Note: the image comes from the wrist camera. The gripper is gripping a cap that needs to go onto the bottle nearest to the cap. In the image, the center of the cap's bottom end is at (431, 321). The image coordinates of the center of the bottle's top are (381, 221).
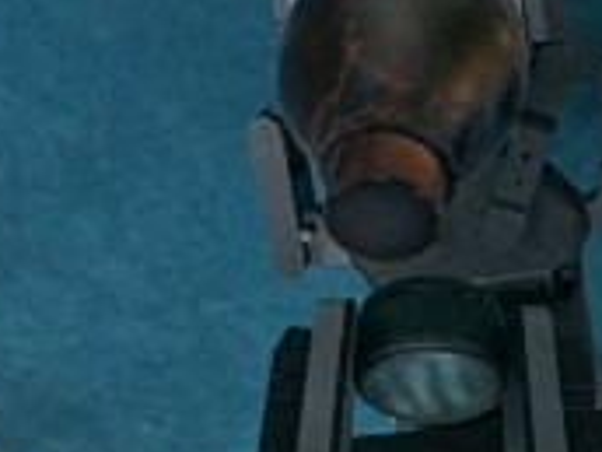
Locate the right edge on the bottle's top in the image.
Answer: (441, 226)

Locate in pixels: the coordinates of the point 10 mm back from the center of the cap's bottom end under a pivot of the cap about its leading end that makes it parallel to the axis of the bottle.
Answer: (429, 363)

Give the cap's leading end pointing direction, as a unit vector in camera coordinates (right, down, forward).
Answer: [-0.04, -0.71, 0.70]

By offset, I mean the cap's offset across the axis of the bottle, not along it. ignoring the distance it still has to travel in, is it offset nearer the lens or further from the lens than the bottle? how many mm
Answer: further from the lens, 3.0 mm

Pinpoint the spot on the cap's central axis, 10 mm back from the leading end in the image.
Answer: (430, 364)

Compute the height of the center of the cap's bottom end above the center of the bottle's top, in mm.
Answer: 23.5

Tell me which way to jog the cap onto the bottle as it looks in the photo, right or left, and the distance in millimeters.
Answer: Left, 11.7 millimeters

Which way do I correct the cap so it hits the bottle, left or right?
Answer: left

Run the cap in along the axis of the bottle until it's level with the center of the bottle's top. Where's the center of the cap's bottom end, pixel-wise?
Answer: (435, 236)

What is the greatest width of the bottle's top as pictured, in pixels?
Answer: 119

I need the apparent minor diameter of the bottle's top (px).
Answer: 85
